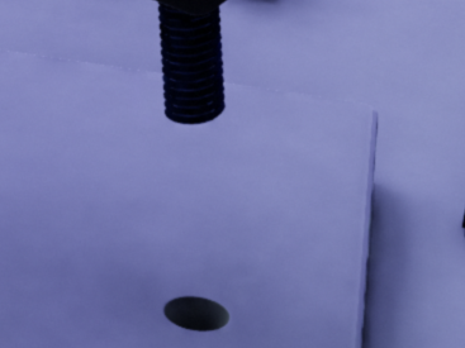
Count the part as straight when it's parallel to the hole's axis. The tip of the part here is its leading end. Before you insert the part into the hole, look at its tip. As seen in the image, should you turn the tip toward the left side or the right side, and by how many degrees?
The left side, 9.8 degrees

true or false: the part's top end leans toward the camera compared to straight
true

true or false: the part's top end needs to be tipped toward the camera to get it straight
false

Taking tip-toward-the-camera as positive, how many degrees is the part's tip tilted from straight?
-3.1 degrees

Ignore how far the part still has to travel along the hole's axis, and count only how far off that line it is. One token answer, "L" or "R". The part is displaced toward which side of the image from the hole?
L
